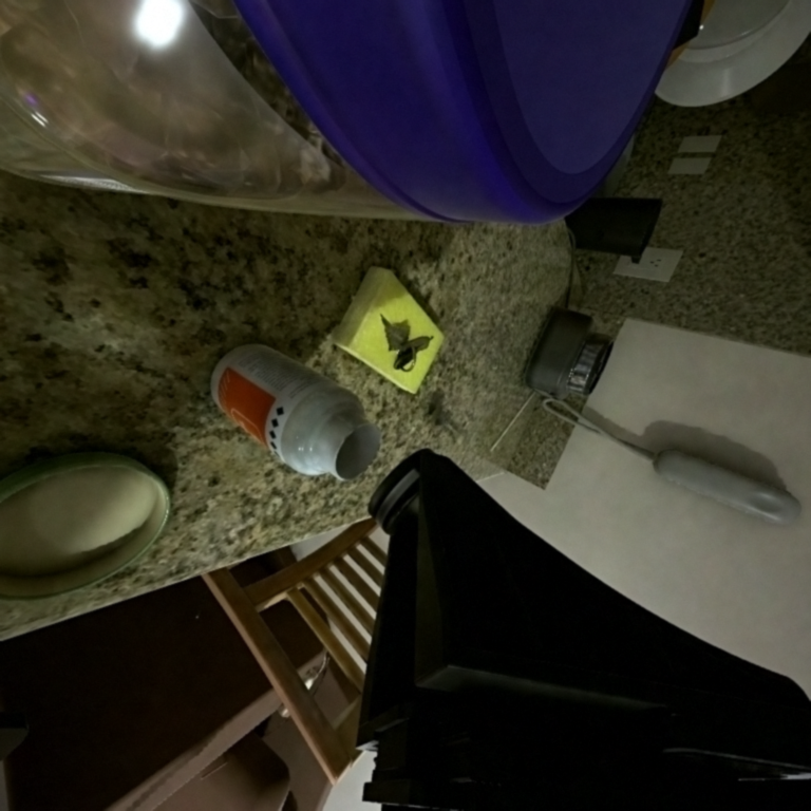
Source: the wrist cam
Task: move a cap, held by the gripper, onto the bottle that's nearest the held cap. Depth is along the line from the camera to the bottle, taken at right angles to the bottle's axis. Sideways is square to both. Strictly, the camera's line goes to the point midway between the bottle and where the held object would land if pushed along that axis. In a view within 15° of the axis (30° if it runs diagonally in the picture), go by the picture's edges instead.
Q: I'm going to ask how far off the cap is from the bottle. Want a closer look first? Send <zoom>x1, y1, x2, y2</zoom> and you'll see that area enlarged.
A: <zoom>270, 390, 420, 540</zoom>
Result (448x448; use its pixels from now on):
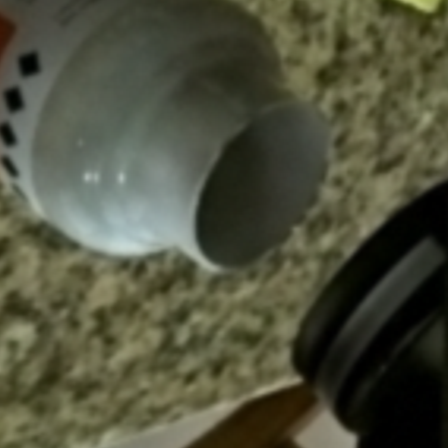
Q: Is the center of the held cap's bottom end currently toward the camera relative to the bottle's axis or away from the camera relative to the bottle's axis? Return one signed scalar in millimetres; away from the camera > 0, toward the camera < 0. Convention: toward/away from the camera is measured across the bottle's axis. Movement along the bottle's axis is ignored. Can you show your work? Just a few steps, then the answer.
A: Leading end at (389, 272), bottle at (265, 186)
Gap along the axis ≈ 24.6 mm
Pushed straight on, it lands at (279, 199)
Its miss has a component of 18.6 px away from the camera
Scale that way ≈ 3.4 px/mm
Offset = 18.6 / 3.4 = 5.5 mm
Answer: +5.5
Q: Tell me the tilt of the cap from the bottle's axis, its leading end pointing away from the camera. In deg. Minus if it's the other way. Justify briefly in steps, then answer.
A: If it were straight, the cap would be seen about 64° from end-on
It's seen about 74° from end-on
Its back end leans 74 - 64 = 10° away from the camera, so its leading end points toward the camera
Answer: -10
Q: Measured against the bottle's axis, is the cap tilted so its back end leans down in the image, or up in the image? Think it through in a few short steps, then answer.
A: Leading end at (389, 272)
10 mm back along its center line: (435, 318)
If it were straight, that would be at (440, 305)
The difference has a component of 13.5 px down in the image
At about 6.82 px/mm, that's 13.5 / 6.82 = 2.0 mm
Its back end leans asin(2.0 / 10) = 12° that way, so its leading end points up in the image
Answer: down
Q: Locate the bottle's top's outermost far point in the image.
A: (308, 215)
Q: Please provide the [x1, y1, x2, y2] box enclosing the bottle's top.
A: [187, 98, 332, 273]
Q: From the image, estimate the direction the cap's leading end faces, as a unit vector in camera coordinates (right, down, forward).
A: [-0.69, -0.60, 0.41]
